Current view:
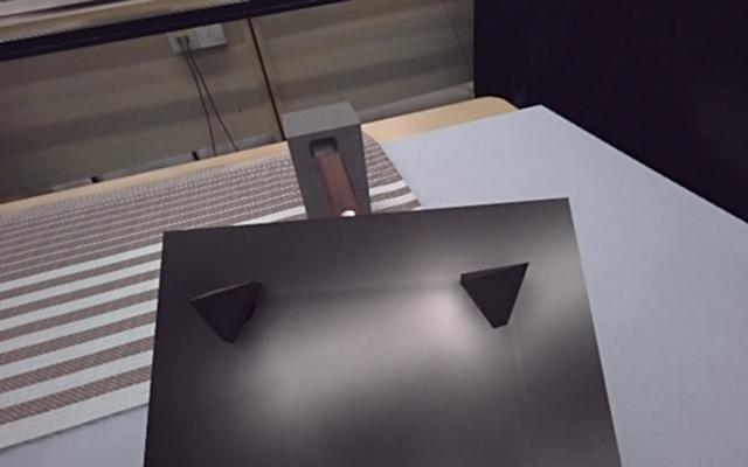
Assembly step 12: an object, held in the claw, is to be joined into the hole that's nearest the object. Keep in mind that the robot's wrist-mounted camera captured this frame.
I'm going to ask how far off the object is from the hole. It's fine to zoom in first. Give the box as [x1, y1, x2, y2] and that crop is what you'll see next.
[250, 80, 390, 220]
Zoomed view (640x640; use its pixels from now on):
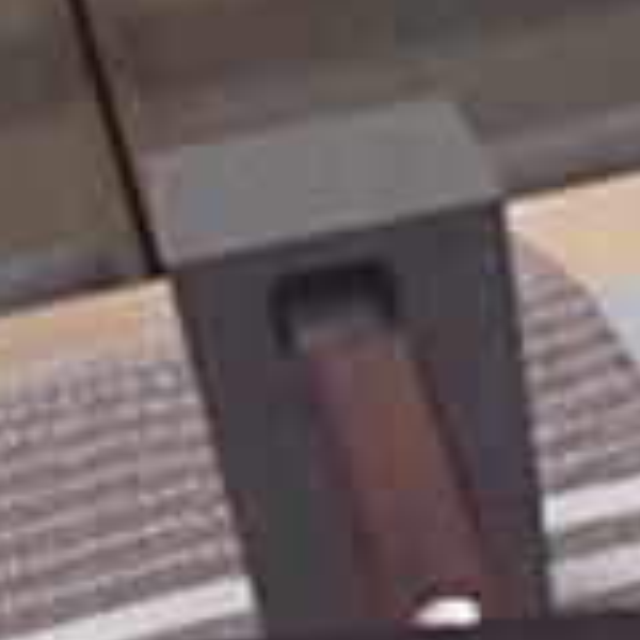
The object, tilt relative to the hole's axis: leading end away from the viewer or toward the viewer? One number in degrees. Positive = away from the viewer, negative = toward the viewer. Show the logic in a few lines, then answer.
If it were straight, the object would be seen about 29° from end-on
It's seen about 29° from end-on
Its rear end leans 29 - 29 = 0°
So: 0
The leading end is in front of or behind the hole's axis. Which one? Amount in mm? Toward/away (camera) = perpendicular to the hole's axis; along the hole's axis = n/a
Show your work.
Leading end at [360, 372], hole at [336, 305]
Gap along the axis ≈ 28.3 mm
Pushed straight in, it lands at [327, 279]
Its miss has a component of 27.2 px toward the viewer
Scale that way ≈ 6.57 px/mm
Offset = 27.2 / 6.57 = 4.1 mm
So: 4.1 mm in front
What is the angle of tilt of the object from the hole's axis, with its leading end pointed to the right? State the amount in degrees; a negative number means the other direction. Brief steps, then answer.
Leading end at [360, 372]
50 mm back along its center line: [434, 595]
If it were straight, that would be at [437, 591]
The difference has a component of 4.6 px to the left
At about 9.34 px/mm, that's 4.6 / 9.34 = 0.5 mm
Its rear end leans asin(0.5 / 50) = 1° that way, so its leading end points to the right
So: +1
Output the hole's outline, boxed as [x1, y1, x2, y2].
[272, 261, 399, 348]
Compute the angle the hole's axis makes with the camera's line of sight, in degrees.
26
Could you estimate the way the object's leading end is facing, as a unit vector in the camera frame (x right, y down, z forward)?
[-0.25, -0.62, 0.74]
